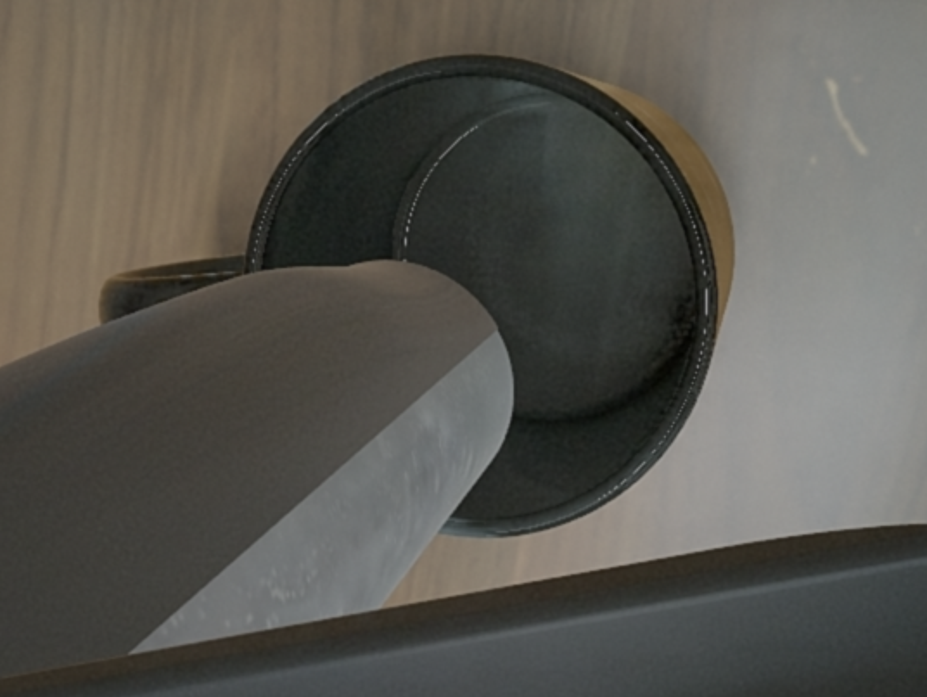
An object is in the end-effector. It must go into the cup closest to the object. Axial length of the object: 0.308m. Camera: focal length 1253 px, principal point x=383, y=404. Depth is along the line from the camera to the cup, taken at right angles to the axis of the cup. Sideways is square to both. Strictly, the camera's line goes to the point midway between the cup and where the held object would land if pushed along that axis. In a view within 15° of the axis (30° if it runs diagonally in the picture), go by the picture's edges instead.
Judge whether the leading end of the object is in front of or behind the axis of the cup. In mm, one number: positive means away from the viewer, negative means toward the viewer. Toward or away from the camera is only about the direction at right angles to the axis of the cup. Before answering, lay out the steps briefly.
Leading end at x=391, y=384, cup at x=465, y=306
Gap along the axis ≈ 13.2 mm
Pushed straight in, it lands at x=411, y=371
Its miss has a component of 79.4 px away from the viewer
Scale that way ≈ 5.05 px/mm
Offset = 79.4 / 5.05 = 15.7 mm
=> 15.7

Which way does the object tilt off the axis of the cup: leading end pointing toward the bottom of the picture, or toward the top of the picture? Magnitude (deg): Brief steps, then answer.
Leading end at x=391, y=384
50 mm back along its center line: x=293, y=458
If it were straight, that would be at x=293, y=448
The difference has a component of 9.5 px toward the bottom of the picture
At about 6.89 px/mm, that's 9.5 / 6.89 = 1.4 mm
Its tail end leans asin(1.4 / 50) = 2° that way, so its leading end points toward the top of the picture
=> 2 deg up

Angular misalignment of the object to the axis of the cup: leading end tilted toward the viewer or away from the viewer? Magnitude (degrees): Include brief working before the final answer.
If it were straight, the object would be seen about 20° from end-on
It's seen about 21° from end-on
Its tail end leans 21 - 20 = 1° away from the viewer, so its leading end points toward the viewer
=> 1 deg toward

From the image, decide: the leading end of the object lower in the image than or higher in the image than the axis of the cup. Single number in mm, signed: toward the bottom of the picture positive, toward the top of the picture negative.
5.3
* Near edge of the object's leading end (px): x=496, y=321
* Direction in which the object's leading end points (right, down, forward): [0.29, -0.23, 0.93]
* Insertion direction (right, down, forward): [0.29, -0.20, 0.94]
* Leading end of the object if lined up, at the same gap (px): x=447, y=315
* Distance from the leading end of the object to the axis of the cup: 16.6 mm
